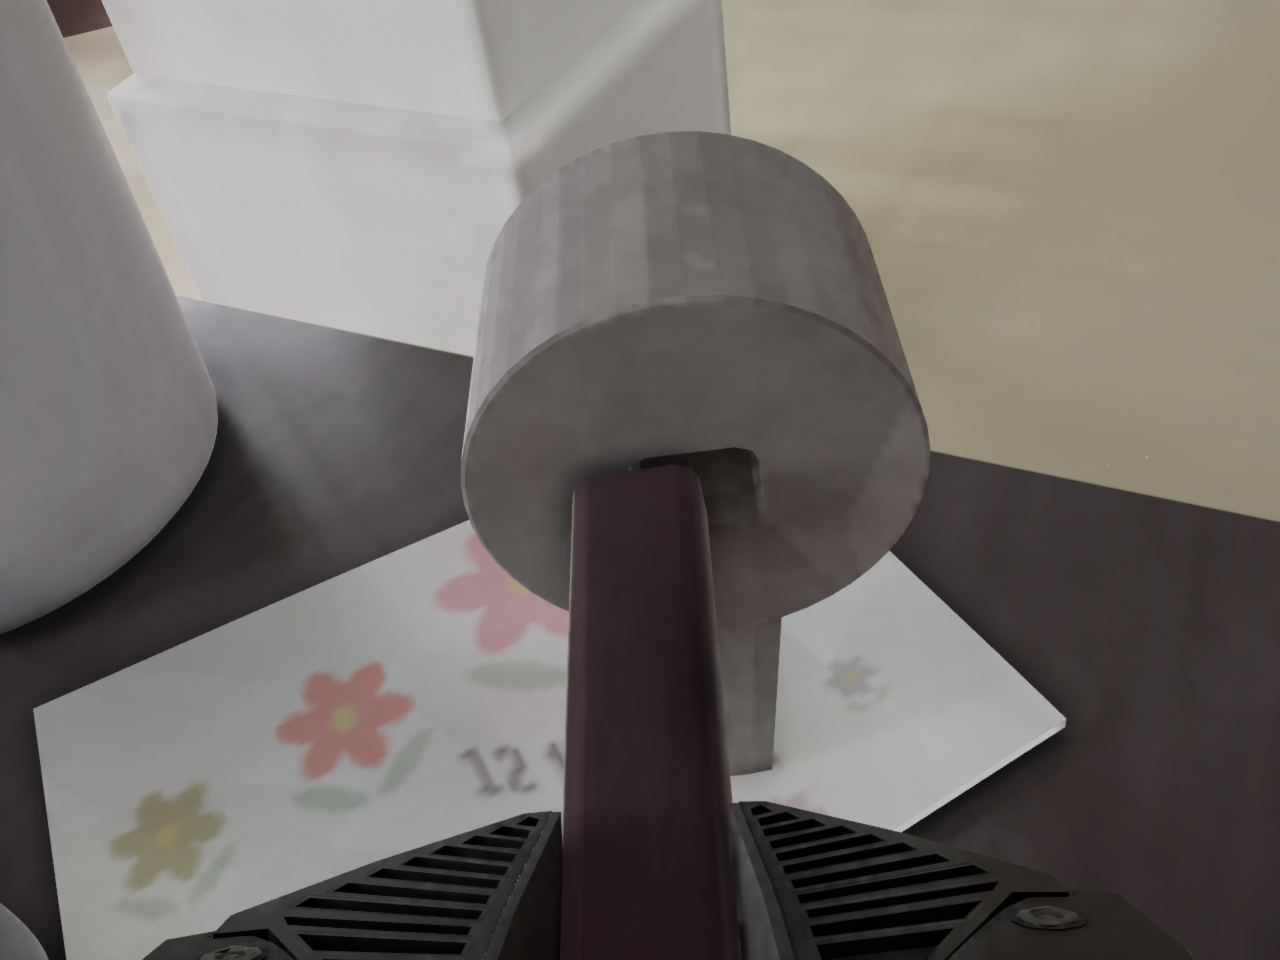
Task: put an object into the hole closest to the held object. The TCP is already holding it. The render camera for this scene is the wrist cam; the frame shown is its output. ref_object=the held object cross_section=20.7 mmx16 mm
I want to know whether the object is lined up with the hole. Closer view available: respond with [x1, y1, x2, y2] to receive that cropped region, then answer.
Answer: [310, 250, 870, 810]
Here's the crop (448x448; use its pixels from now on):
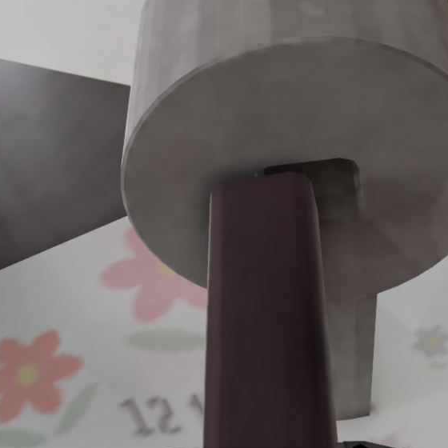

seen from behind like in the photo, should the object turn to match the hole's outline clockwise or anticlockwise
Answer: clockwise

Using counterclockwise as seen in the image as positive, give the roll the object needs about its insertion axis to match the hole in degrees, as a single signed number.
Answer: -3

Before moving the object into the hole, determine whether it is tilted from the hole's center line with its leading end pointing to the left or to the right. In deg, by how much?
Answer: 1° right

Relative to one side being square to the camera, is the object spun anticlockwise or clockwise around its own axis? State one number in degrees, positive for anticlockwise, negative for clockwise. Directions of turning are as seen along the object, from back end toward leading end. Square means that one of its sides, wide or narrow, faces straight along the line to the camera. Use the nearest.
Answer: 10

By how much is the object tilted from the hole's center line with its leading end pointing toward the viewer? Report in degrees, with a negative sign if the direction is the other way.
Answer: -1
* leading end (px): (264, 204)
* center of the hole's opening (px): (308, 192)
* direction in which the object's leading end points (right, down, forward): [-0.02, -0.69, 0.72]
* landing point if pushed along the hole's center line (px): (264, 195)
